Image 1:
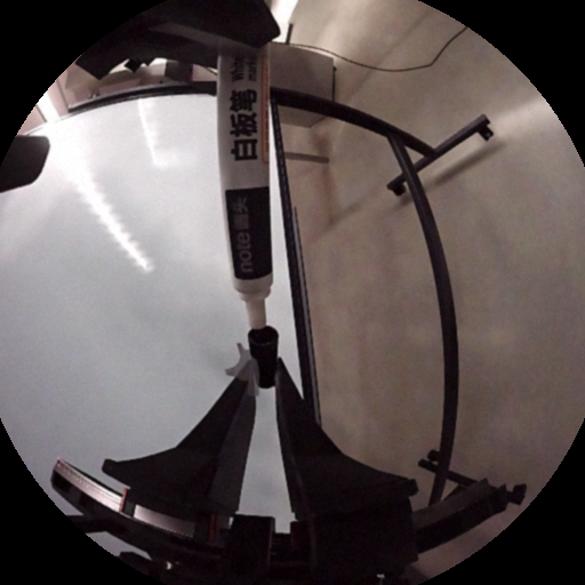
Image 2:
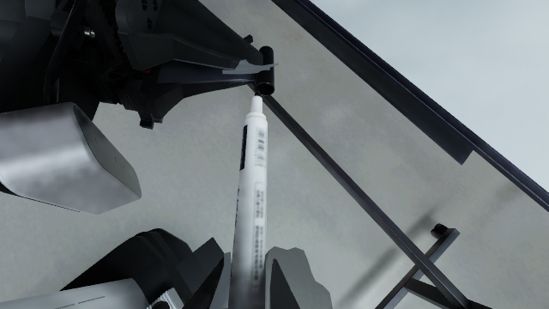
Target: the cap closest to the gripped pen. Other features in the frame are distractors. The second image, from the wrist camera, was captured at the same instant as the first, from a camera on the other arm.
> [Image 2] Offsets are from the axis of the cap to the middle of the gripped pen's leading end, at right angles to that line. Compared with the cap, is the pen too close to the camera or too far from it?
Too close

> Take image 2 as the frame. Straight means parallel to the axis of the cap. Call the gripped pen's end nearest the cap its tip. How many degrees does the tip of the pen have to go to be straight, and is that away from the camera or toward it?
3°, toward the camera

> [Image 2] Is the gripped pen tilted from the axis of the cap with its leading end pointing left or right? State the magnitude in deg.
Left, 1°

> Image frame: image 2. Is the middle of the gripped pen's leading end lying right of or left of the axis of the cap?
Left

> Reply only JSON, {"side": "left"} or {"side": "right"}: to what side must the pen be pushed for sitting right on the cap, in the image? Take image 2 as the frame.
{"side": "right"}
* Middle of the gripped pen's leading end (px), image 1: (259, 337)
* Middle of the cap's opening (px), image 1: (263, 334)
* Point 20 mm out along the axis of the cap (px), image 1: (261, 298)
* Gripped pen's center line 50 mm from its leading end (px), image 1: (247, 218)
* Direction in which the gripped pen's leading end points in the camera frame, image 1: [0.00, 0.85, 0.53]
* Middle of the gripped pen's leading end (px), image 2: (257, 90)
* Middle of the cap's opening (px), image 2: (264, 89)
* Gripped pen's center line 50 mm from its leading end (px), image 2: (254, 156)
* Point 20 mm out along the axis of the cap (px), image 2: (263, 113)
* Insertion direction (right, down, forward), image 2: [0.01, -0.92, 0.40]
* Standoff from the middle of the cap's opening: 3.3 mm
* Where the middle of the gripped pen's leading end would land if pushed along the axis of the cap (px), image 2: (257, 87)
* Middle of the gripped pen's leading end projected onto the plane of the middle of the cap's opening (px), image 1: (259, 342)

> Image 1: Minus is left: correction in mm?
1.6 mm
